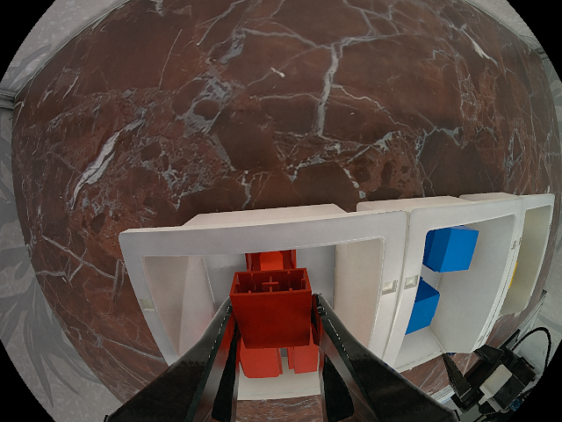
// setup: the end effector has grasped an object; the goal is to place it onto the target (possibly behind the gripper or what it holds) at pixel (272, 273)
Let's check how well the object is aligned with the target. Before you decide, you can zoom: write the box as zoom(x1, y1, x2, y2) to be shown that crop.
zoom(210, 190, 380, 360)
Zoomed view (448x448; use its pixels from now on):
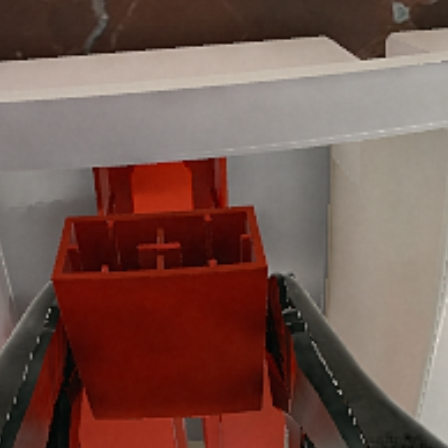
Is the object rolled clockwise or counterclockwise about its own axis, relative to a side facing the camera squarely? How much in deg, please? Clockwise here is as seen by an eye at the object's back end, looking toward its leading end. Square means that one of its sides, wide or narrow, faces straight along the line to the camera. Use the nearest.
4° counterclockwise
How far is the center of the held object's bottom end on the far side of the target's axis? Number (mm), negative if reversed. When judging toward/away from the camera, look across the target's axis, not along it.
-2.7
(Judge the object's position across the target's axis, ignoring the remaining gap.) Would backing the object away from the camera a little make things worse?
No
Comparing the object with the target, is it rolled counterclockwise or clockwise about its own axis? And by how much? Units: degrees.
1° counterclockwise
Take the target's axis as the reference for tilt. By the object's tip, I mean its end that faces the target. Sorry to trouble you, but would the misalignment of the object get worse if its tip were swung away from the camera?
No
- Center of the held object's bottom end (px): (168, 293)
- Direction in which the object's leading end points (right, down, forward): [-0.04, -0.35, 0.94]
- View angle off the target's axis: 27°
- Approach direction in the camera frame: [-0.06, -0.18, 0.98]
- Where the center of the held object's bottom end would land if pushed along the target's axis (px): (164, 211)
